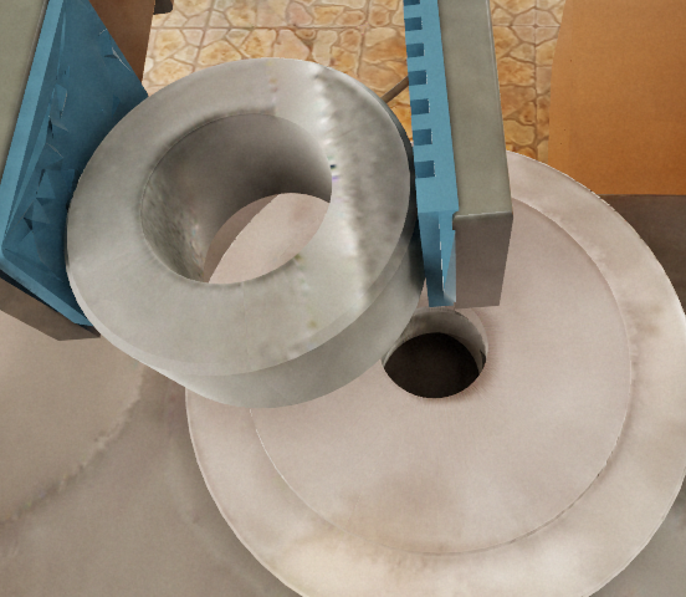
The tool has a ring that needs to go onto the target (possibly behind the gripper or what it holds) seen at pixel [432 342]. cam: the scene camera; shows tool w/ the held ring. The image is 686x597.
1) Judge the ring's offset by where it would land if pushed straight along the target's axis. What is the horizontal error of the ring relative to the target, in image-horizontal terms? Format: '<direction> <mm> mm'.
left 20.2 mm
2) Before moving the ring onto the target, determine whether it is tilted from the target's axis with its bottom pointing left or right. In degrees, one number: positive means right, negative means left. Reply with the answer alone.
1
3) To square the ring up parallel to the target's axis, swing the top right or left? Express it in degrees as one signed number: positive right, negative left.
1
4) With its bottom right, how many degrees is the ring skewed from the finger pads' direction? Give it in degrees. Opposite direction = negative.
0
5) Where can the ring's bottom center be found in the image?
[280, 261]
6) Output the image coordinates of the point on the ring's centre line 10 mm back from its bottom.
[258, 227]
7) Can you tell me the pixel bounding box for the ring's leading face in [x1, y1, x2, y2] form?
[137, 139, 427, 409]
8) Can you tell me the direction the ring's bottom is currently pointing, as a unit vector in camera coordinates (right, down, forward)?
[0.10, 0.39, 0.92]
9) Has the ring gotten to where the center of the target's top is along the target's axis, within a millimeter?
no
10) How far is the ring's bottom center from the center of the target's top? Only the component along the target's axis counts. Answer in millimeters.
42.0 mm
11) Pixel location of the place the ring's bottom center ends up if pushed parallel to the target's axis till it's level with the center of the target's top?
[333, 351]
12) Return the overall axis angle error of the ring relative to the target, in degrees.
1
